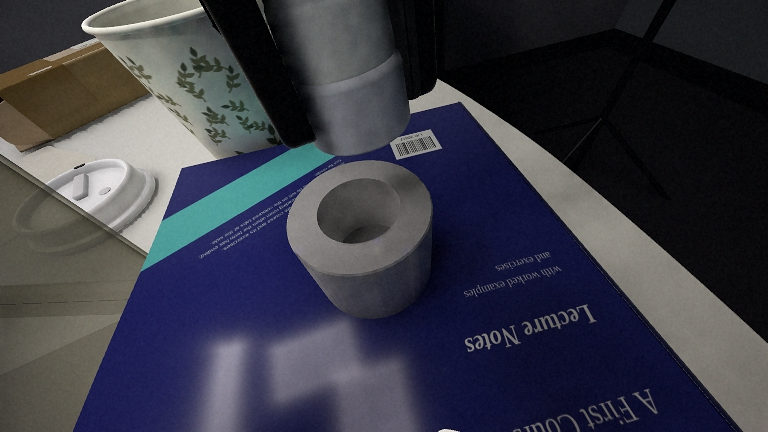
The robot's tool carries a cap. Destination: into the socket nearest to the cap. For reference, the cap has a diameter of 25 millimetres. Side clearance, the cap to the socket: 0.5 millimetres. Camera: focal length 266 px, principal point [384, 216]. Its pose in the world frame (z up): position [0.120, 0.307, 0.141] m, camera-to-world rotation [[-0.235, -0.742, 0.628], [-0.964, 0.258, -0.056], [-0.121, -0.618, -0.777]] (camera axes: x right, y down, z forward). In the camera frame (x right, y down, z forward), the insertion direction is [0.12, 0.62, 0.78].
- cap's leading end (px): [360, 125]
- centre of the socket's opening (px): [358, 207]
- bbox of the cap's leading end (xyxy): [312, 99, 410, 157]
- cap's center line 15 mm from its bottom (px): [341, 60]
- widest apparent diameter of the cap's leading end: 102 px
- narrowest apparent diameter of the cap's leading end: 51 px
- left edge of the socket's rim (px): [316, 218]
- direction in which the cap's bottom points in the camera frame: [0.20, 0.64, 0.74]
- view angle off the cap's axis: 62°

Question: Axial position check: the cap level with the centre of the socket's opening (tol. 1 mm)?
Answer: no
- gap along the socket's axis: 25 mm
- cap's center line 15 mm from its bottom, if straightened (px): [346, 60]
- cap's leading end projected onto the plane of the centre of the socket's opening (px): [375, 193]

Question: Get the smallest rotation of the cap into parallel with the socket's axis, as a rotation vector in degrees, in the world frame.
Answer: [4, -3, 0]

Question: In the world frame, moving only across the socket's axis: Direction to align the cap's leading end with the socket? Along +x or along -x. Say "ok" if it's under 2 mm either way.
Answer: -x

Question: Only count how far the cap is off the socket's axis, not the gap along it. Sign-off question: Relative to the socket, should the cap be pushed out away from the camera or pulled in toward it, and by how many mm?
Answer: In toward the camera, 4 mm

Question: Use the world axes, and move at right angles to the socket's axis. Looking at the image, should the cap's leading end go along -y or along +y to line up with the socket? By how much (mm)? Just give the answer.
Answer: 6 mm +y

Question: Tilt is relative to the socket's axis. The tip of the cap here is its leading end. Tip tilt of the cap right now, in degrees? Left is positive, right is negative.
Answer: -4°

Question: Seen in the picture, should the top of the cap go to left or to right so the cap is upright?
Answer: right

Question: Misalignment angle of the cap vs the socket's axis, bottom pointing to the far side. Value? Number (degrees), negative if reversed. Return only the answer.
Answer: -3

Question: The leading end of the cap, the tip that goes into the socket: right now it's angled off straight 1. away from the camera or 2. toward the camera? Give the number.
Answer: 2

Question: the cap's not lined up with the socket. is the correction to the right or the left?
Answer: to the left

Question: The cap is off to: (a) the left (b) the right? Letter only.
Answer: b

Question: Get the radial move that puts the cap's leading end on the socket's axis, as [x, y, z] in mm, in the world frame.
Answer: [-4.3, 6.3, 0.0]
